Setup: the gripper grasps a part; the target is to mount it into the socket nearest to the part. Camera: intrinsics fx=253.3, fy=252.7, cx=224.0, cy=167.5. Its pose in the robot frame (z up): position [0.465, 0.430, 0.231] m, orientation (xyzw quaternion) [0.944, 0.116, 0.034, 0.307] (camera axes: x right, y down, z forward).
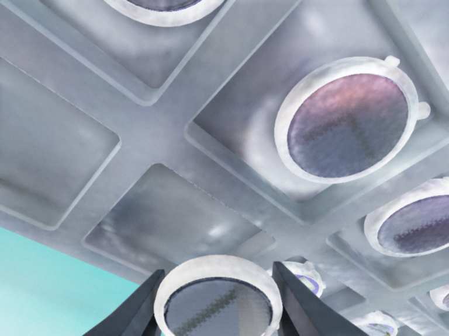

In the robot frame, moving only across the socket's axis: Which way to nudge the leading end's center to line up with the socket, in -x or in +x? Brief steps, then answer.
Move right ≈ -18.0 mm, along [0.99, 0.12, 0.00]
Move away from the camera ≈ -1.0 mm, along [0.12, -0.99, 0.00]
x: -18.0 × 0.99 + -1.0 × 0.12 = -17.9 mm
Answer: -x
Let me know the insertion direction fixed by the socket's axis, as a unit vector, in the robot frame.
[0.00, 0.00, -1.00]
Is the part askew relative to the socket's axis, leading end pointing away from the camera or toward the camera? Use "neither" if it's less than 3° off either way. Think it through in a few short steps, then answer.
Leading end at (218, 297)
10 mm back along its center line: (218, 323)
If it were straight, that would be at (217, 326)
The difference has a component of 2.8 px toward the camera
At about 1.31 px/mm, that's 2.8 / 1.31 = 2.1 mm
Its tail end leans asin(2.1 / 10) = 12° that way, so its leading end points away from the camera
Answer: Away
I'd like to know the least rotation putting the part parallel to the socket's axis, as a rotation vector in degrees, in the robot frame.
[12, 2, 0]
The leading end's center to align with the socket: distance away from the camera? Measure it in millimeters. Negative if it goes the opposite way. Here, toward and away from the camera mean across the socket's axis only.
-1.0
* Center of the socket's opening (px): (179, 243)
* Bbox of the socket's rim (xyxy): [78, 159, 281, 295]
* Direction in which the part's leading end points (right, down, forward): [-0.01, -0.40, 0.91]
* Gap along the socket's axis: 22.1 mm
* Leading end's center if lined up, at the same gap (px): (170, 292)
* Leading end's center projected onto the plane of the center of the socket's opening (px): (219, 248)
